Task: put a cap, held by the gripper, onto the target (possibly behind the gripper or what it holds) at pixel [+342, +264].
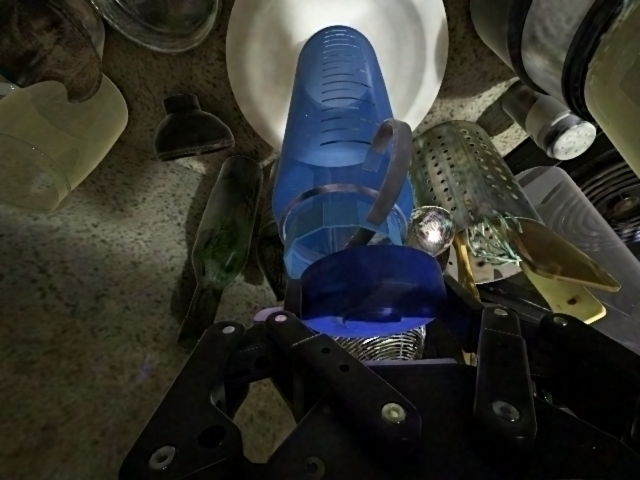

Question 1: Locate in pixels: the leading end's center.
(368, 280)

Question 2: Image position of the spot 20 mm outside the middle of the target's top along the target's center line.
(344, 296)

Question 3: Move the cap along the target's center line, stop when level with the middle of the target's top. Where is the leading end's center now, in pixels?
(366, 262)

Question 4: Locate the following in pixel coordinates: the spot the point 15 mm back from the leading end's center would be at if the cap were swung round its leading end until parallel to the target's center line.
(371, 305)

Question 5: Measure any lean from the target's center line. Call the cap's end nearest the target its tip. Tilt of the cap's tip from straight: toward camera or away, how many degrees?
Toward, 5.3°

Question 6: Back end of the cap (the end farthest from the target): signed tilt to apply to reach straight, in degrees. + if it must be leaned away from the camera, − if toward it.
-5.3°

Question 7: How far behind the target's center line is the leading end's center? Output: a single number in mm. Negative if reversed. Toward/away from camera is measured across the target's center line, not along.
-0.4

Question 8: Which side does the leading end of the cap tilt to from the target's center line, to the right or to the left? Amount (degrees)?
1.3° left

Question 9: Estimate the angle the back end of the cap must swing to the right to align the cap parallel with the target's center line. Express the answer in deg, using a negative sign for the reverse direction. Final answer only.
-1.3
